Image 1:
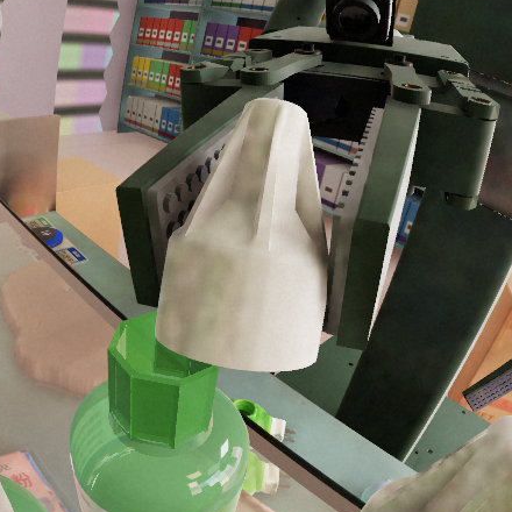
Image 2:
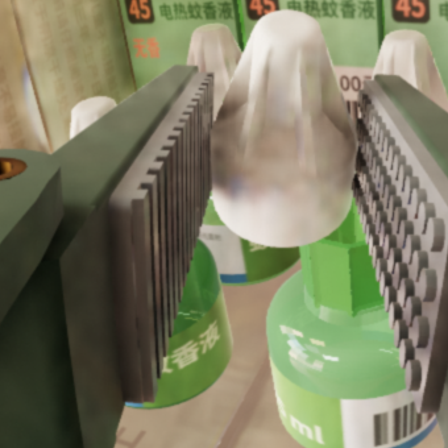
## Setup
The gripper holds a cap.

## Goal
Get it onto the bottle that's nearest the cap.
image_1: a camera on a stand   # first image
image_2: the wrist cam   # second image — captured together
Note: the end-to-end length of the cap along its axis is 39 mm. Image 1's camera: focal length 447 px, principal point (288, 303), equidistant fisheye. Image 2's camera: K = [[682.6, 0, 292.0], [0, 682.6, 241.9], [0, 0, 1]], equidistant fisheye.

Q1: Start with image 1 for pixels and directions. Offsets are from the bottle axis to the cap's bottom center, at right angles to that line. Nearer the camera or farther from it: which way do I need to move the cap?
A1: Farther from it.

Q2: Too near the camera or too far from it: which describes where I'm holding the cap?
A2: Too near the camera.

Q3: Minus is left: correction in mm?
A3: -11.9 mm

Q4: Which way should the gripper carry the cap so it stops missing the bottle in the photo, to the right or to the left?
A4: It should carry it to the left.

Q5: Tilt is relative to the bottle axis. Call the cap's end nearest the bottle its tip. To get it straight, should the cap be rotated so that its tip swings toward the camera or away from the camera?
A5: Away from the camera
